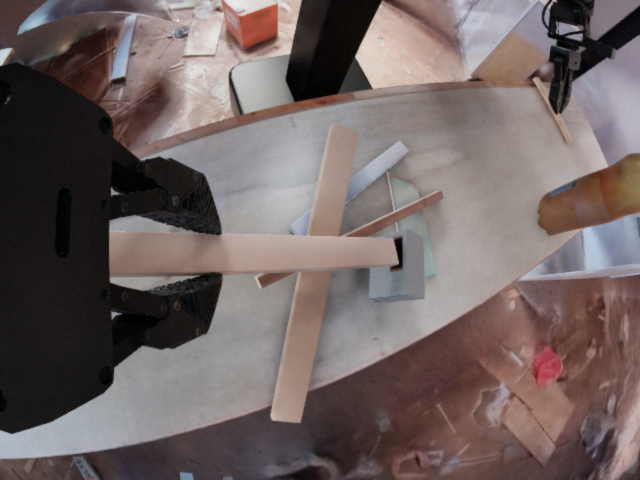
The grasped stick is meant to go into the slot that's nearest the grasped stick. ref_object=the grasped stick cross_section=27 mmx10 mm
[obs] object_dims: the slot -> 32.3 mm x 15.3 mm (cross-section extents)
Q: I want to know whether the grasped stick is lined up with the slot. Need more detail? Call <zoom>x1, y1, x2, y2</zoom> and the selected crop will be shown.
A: <zoom>310, 170, 430, 290</zoom>
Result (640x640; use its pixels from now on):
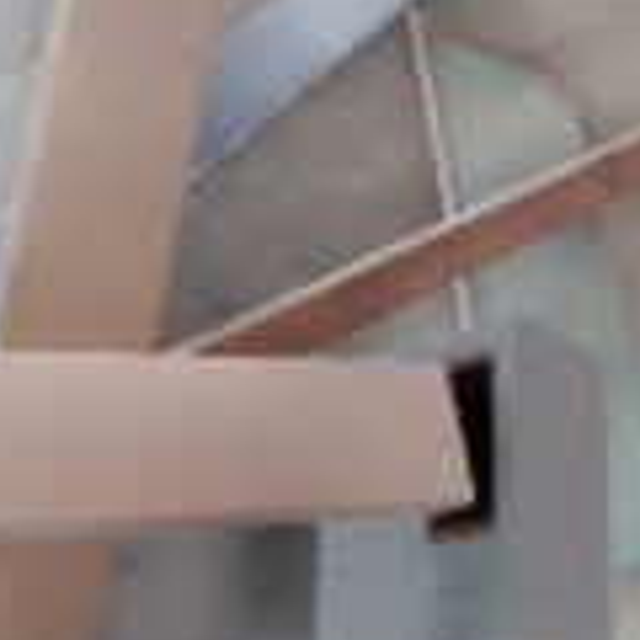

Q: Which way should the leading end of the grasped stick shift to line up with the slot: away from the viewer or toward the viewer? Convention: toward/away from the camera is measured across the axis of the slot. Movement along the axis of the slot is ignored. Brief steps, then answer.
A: Leading end at [441, 438], slot at [461, 446]
Gap along the axis ≈ 13.9 mm
Pushed straight in, it lands at [485, 454]
Its miss has a component of 25.3 px toward the viewer
Scale that way ≈ 3.89 px/mm
Offset = 25.3 / 3.89 = 6.5 mm
So: Away

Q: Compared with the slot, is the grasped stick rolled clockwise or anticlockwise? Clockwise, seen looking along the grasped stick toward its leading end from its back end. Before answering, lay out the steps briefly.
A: Across its leading end, its midline runs from [425, 369] to [456, 508]
Matched to the slot, that would run from [430, 368] to [451, 509]
So it's rolled about 5° anticlockwise
So: Anticlockwise

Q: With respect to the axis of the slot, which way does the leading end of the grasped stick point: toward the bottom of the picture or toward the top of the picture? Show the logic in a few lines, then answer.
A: Leading end at [441, 438]
50 mm back along its center line: [244, 442]
If it were straight, that would be at [255, 371]
The difference has a component of 70.3 px toward the bottom of the picture
At about 6.0 px/mm, that's 70.3 / 6.0 = 11.7 mm
Its back end leans asin(11.7 / 50) = 14° that way, so its leading end points toward the top of the picture
So: Up
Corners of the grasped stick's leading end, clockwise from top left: [407, 377], [444, 361], [476, 501], [437, 514]
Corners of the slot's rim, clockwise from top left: [430, 376], [490, 360], [492, 520], [430, 532]
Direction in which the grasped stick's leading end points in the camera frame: [0.82, 0.01, 0.58]
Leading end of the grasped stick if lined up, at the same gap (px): [417, 430]
